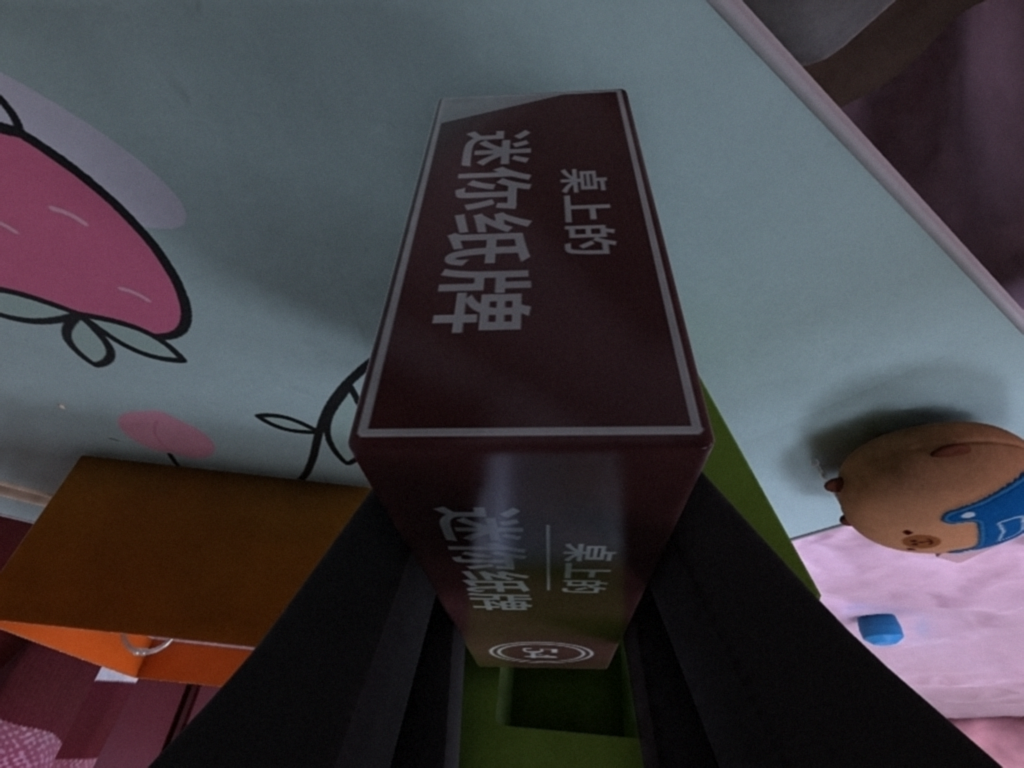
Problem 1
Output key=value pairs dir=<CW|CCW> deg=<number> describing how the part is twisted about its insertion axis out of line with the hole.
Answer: dir=CCW deg=3

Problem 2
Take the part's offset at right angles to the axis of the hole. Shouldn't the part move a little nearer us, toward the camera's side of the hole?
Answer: Yes

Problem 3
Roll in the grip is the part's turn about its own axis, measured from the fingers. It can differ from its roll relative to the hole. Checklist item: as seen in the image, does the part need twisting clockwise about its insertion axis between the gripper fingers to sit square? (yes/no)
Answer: No

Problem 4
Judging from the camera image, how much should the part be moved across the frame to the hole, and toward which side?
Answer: 6.1 mm toward the right
